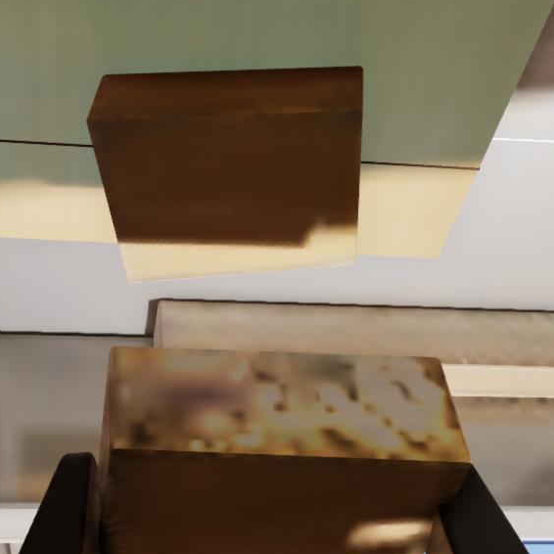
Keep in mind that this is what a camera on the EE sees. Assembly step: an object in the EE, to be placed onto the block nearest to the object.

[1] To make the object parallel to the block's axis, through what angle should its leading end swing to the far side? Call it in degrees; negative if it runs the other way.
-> -0.5
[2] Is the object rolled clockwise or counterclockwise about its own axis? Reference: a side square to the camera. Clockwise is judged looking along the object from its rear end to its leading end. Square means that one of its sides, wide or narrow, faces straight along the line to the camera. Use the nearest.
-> Clockwise
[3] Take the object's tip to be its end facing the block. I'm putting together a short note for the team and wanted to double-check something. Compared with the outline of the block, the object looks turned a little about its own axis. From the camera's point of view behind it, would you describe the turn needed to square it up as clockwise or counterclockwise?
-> Counterclockwise
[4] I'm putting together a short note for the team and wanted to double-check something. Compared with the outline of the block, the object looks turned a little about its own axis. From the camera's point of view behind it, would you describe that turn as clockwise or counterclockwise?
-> Clockwise
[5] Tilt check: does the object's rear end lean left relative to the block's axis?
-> Yes
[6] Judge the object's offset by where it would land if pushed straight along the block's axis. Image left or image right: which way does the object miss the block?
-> Image right
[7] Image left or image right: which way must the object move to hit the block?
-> Image left
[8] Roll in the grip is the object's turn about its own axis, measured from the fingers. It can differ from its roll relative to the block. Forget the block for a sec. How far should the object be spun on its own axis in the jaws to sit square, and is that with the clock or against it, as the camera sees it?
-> 11.2 degrees against the clock
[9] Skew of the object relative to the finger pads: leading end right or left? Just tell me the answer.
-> Right
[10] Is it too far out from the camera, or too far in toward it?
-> Too far in toward the camera, 6 mm.
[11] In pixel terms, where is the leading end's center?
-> (258, 430)
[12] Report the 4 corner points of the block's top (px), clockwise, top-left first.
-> (83, 121), (366, 97), (357, 268), (127, 287)
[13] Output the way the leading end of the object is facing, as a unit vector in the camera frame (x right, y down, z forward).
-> [-0.03, -0.77, 0.64]
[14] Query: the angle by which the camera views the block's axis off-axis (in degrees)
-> 49.3
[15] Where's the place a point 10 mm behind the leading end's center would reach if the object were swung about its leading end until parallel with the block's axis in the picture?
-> (262, 495)
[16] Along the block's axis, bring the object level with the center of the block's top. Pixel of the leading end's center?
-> (238, 178)
